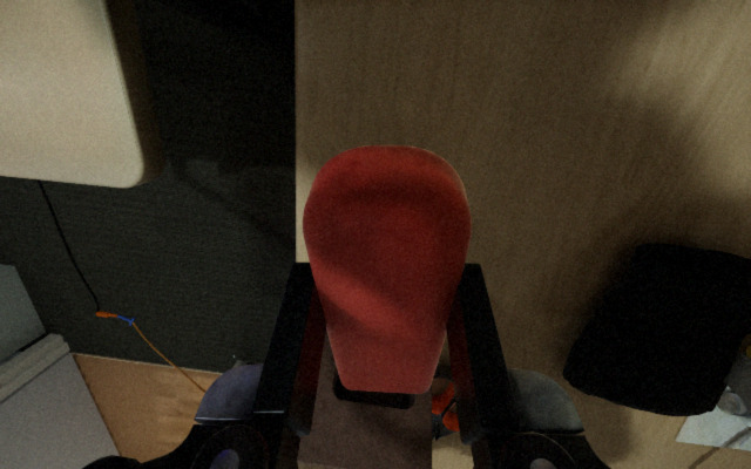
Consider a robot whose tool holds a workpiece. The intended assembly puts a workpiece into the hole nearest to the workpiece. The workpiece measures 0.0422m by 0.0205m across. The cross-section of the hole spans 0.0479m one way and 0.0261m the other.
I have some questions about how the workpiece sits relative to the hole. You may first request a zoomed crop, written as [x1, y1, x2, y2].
[220, 70, 610, 460]
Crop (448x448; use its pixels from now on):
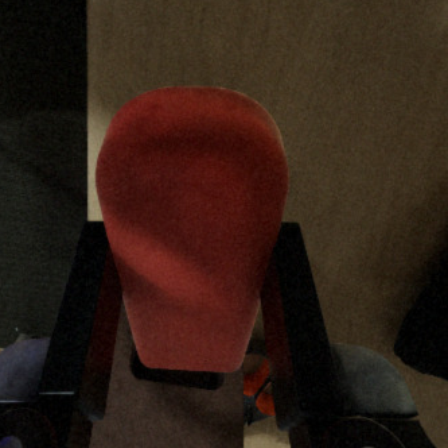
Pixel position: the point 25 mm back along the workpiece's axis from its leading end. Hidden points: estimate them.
(190, 319)
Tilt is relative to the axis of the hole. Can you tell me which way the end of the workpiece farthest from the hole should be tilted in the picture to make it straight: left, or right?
Right
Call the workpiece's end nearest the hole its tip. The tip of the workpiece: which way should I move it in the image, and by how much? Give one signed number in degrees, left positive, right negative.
5°
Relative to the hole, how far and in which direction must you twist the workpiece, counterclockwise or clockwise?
Twist it 4° clockwise.
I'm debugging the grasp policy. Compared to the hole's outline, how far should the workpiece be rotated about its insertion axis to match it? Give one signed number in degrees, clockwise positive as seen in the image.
4°
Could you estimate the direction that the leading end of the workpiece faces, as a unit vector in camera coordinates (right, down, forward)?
[0.02, 0.69, 0.72]
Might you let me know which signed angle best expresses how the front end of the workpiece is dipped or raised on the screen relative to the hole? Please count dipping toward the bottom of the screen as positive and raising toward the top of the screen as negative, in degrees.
+6°
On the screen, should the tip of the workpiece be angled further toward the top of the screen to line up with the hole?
Yes
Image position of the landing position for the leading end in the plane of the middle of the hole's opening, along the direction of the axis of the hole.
(184, 360)
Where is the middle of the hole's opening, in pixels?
(178, 355)
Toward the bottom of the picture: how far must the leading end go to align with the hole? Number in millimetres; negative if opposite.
-2.5
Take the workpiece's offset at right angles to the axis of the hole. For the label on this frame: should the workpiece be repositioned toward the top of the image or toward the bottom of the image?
Top
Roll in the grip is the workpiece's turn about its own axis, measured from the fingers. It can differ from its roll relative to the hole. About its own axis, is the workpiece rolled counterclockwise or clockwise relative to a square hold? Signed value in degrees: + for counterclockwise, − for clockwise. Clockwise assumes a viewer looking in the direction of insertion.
-1
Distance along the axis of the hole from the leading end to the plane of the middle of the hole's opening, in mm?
Unclear from nearly end-on: probably 20 to 40 mm. A side view would help.
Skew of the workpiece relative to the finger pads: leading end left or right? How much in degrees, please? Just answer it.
0°
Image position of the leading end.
(190, 343)
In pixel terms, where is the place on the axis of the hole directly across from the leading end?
(184, 336)
